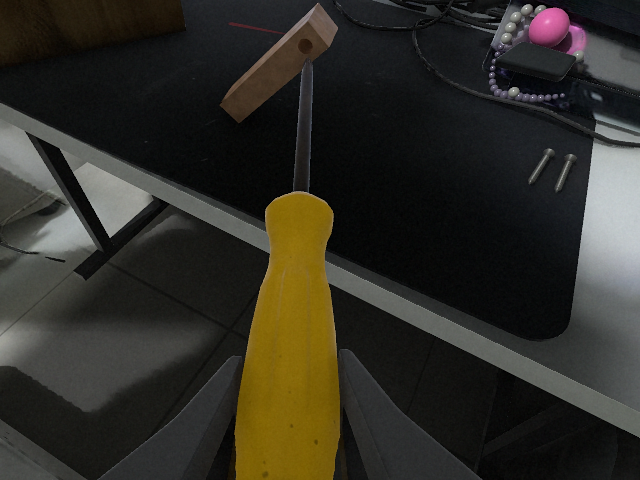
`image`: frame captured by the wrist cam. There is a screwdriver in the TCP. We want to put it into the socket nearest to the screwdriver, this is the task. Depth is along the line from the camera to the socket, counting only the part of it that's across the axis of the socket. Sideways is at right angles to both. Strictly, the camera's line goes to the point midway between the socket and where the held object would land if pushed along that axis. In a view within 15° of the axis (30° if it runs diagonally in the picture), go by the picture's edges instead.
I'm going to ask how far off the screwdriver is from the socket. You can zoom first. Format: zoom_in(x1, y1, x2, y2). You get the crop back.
zoom_in(250, 0, 350, 100)
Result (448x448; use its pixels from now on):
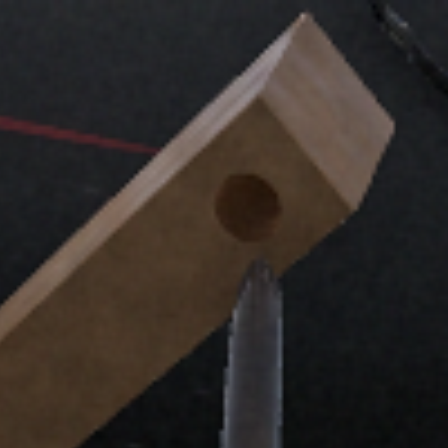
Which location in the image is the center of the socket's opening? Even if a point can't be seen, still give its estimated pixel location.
(247, 208)
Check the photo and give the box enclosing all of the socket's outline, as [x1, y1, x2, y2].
[214, 172, 281, 242]
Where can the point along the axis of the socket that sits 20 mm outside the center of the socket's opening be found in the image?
(204, 287)
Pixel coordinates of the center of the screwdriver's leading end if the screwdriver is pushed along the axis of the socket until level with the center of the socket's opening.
(271, 238)
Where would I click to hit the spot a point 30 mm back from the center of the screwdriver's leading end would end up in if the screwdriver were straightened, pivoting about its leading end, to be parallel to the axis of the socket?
(195, 388)
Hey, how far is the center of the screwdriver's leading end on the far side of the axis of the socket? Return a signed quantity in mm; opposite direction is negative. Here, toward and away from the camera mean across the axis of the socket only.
1.7
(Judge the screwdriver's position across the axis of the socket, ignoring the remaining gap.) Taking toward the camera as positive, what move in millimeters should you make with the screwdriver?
1.7 mm
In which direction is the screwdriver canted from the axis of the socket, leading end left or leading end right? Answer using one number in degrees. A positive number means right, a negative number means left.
-11
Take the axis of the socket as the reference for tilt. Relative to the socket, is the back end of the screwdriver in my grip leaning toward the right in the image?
Yes
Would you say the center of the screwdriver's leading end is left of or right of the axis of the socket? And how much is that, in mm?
Right, 4.2 mm
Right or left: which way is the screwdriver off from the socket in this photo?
It's off to the right.
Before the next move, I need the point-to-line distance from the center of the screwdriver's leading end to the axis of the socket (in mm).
4.5 mm
